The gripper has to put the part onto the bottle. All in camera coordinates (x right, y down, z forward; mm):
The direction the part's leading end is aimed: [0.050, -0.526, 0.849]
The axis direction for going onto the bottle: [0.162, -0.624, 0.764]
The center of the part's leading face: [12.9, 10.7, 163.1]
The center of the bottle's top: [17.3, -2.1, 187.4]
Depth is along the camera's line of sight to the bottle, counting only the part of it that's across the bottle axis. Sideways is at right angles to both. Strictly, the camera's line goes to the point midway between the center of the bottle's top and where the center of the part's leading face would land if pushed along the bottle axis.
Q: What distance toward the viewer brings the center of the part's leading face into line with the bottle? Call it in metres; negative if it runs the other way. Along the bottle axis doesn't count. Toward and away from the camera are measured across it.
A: -0.0055

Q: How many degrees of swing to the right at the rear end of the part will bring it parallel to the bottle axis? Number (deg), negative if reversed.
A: -5.9

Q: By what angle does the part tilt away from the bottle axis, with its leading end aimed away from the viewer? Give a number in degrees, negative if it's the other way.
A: 7.8
